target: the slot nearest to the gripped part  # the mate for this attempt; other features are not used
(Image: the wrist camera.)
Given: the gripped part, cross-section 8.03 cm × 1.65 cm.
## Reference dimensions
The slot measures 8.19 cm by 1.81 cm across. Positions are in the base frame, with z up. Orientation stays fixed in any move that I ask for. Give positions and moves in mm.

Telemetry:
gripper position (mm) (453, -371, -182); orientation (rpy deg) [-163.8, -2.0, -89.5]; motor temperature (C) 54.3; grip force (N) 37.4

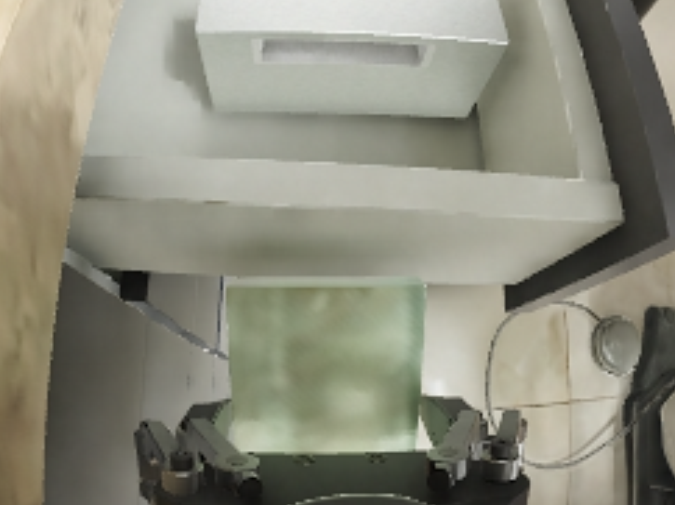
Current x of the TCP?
453

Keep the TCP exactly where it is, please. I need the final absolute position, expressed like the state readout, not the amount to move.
(453, -371, -182)
